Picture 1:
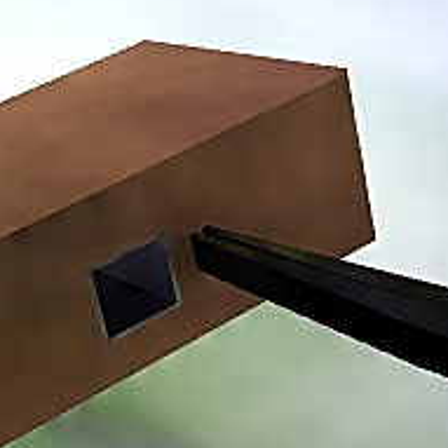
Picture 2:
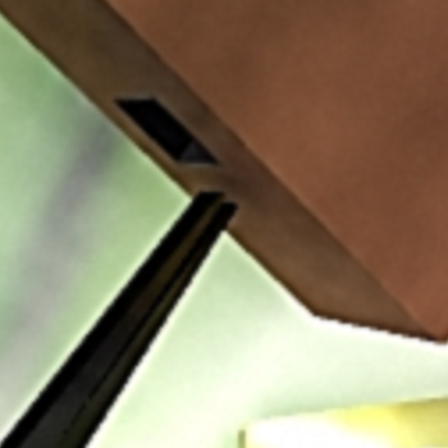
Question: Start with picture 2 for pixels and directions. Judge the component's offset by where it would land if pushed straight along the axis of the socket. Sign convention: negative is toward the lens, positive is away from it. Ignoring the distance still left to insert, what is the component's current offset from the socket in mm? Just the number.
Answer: 3

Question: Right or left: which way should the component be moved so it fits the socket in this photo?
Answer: left

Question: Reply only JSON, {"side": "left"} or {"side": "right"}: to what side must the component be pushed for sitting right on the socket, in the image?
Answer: {"side": "left"}

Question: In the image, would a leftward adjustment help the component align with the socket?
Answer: Yes
